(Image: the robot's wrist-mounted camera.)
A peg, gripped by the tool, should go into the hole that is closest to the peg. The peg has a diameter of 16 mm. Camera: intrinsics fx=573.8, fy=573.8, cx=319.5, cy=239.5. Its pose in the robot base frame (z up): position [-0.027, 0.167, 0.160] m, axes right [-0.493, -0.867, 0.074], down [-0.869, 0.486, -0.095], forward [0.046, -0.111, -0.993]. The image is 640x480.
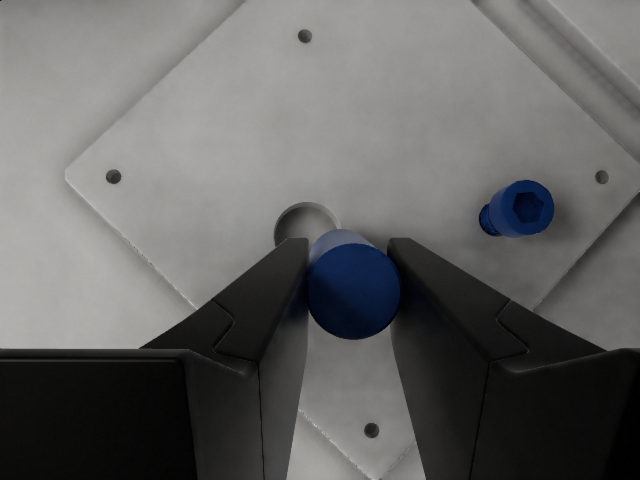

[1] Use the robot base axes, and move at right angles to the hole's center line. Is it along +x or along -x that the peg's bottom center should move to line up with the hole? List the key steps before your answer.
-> Move right ≈ -8.0 mm, along [-0.49, -0.87, 0.00]
Move toward the bottom of the picture ≈ -6.7 mm, along [-0.87, 0.49, 0.00]
x: -8.0 × -0.49 + -6.7 × -0.87 = 9.7 mm
Answer: +x

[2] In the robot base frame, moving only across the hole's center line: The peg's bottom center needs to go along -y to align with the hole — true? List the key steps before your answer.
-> Move right ≈ -8.0 mm, along [-0.49, -0.87, 0.00]
Move toward the bottom of the picture ≈ -6.7 mm, along [-0.87, 0.49, 0.00]
y: -8.0 × -0.87 + -6.7 × 0.49 = 3.7 mm
Answer: no

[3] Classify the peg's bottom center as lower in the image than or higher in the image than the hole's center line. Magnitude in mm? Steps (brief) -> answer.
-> Bottom at (340, 260), hole at (307, 235)
Gap along the axis ≈ 3.5 mm
Pushed straight in, it lands at (339, 261)
Its miss has a component of 26.0 px toward the bottom of the picture
Scale that way ≈ 3.91 px/mm
Offset = 26.0 / 3.91 = 6.6 mm
Answer: 6.6 mm lower

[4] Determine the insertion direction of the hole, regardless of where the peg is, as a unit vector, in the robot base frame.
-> [0.00, 0.00, -1.00]

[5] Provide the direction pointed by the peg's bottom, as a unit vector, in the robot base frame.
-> [0.11, -0.14, -0.98]

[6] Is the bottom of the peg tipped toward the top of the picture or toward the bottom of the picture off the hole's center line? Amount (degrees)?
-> 9° up

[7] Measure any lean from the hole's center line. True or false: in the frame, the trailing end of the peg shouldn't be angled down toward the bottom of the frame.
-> True

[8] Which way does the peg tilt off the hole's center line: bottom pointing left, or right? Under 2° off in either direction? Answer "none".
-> right

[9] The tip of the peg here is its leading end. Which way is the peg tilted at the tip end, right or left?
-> Right
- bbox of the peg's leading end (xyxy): [308, 228, 372, 292]
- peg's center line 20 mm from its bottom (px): (344, 270)
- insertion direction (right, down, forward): [-0.07, 0.09, 0.99]
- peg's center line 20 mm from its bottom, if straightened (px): (351, 255)
